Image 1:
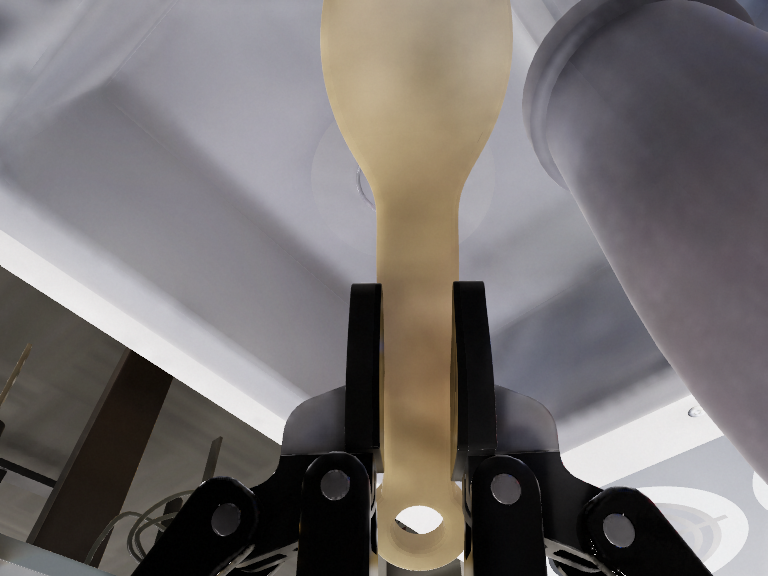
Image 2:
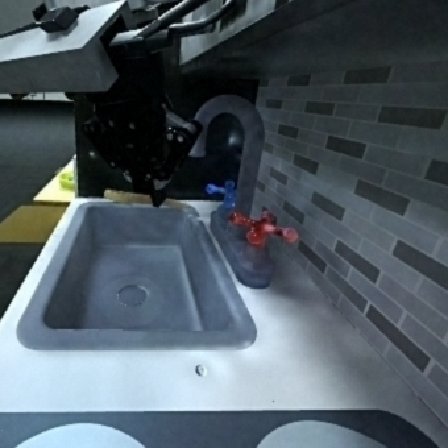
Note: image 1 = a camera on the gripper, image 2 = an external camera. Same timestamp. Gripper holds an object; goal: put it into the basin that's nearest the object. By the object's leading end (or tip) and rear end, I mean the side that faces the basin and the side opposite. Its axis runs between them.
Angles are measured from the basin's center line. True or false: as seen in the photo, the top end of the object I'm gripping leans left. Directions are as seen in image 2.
False
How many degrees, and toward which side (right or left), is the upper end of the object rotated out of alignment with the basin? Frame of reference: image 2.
11° to the right
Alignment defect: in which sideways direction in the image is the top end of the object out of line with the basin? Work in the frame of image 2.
Right
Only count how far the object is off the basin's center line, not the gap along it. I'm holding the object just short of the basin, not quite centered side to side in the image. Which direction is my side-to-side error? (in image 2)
Rightward.
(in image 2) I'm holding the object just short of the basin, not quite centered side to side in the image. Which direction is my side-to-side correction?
Leftward.
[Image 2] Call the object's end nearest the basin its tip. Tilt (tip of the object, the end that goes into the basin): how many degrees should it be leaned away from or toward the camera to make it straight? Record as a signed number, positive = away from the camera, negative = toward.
18°
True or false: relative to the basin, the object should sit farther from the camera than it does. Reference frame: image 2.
False
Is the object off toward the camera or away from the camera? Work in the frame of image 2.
away from the camera
